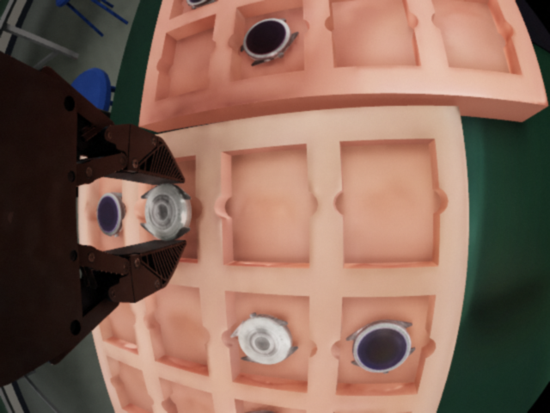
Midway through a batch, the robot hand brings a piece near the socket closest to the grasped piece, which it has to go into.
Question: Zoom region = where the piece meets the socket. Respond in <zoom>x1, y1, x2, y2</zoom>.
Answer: <zoom>50, 130, 270, 350</zoom>
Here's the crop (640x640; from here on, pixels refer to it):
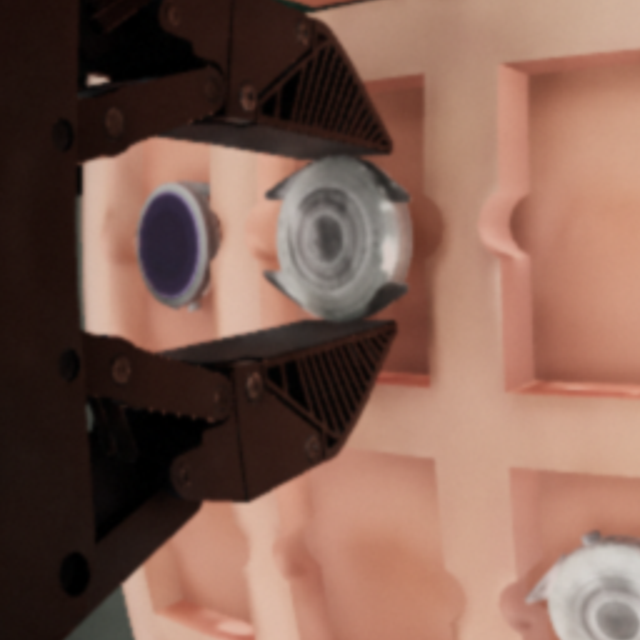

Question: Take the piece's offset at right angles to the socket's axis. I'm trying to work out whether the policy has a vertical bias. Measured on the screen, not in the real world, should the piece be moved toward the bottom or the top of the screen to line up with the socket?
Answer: Top

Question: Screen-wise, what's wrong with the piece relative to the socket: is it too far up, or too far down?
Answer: It's too far down on the screen.

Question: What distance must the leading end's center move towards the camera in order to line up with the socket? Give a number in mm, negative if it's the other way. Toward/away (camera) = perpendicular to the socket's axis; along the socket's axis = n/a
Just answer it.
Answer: -8.0
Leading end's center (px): (351, 238)
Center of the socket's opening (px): (335, 233)
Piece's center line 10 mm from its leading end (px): (326, 239)
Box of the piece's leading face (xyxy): [294, 158, 415, 319]
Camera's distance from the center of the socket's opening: 21.7 cm
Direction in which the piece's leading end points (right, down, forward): [0.30, 0.00, 0.95]
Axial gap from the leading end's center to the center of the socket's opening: 3.0 mm
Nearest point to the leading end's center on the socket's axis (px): (328, 233)
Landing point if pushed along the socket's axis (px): (358, 238)
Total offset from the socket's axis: 8.1 mm
